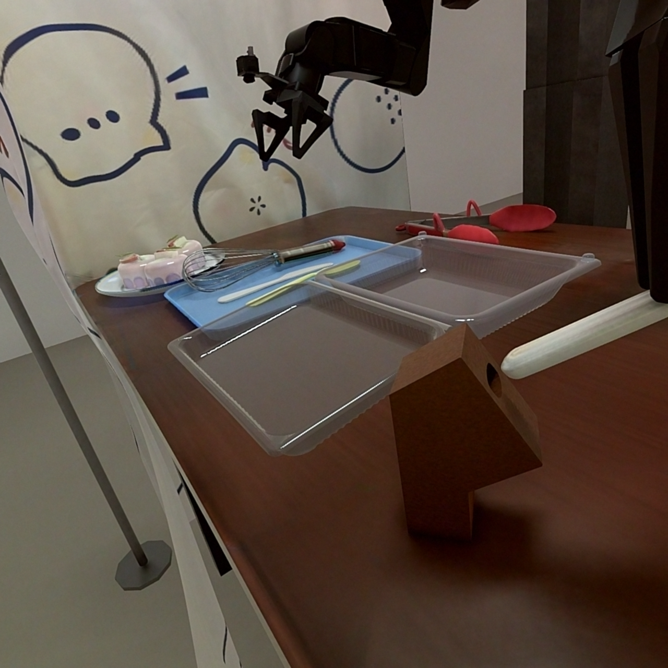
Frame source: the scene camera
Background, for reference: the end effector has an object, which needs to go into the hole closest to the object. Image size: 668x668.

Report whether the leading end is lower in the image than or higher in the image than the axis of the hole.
Higher
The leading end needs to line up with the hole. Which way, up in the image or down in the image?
Down
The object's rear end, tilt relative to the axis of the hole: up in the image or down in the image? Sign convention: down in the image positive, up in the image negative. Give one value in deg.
3
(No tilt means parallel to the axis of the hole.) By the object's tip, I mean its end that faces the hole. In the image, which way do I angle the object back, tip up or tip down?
Tip down
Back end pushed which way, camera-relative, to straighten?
Away from the camera.
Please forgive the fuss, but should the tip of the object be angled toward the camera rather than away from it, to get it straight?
Yes
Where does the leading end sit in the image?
(503, 369)
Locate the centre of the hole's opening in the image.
(494, 380)
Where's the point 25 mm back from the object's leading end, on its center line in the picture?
(561, 344)
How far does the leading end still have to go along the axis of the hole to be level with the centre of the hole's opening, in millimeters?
6.0 mm
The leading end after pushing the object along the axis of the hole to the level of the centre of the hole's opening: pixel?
(490, 375)
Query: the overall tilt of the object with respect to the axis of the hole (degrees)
6
